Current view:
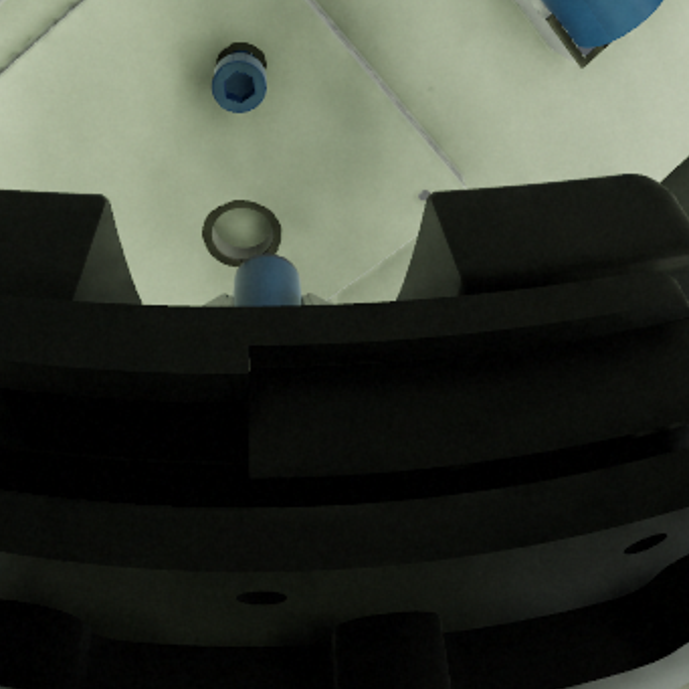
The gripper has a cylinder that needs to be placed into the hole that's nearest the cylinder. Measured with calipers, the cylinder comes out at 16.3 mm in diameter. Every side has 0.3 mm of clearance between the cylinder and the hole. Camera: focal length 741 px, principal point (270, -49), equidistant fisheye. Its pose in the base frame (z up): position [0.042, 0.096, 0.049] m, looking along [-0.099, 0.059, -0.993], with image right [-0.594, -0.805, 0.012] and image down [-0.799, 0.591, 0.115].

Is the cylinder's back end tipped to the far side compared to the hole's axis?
No

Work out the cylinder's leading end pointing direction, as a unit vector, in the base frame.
[-0.08, 0.06, -1.00]

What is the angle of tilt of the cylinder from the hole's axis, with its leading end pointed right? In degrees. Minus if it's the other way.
0

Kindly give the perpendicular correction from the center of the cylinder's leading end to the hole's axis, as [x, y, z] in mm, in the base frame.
[4.2, 5.1, 0.0]

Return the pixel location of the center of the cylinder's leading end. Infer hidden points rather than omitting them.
(267, 281)

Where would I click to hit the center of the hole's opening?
(242, 235)

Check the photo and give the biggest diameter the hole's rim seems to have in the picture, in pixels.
62

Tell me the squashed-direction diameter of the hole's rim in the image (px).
53

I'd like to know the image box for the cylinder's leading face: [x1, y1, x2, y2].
[234, 252, 299, 309]

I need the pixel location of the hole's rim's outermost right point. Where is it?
(273, 235)

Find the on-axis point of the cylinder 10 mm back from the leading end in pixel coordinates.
(267, 300)

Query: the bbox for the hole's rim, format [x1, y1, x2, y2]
[211, 208, 273, 261]

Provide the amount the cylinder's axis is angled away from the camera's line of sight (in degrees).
27

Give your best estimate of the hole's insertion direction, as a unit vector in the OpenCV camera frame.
[-0.01, -0.11, 0.99]

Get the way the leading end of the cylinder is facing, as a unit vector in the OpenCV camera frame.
[-0.01, -0.02, 1.00]

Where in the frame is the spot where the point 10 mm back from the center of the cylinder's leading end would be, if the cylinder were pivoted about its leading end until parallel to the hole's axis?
(267, 303)

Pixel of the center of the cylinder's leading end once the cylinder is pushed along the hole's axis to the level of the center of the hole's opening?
(266, 236)
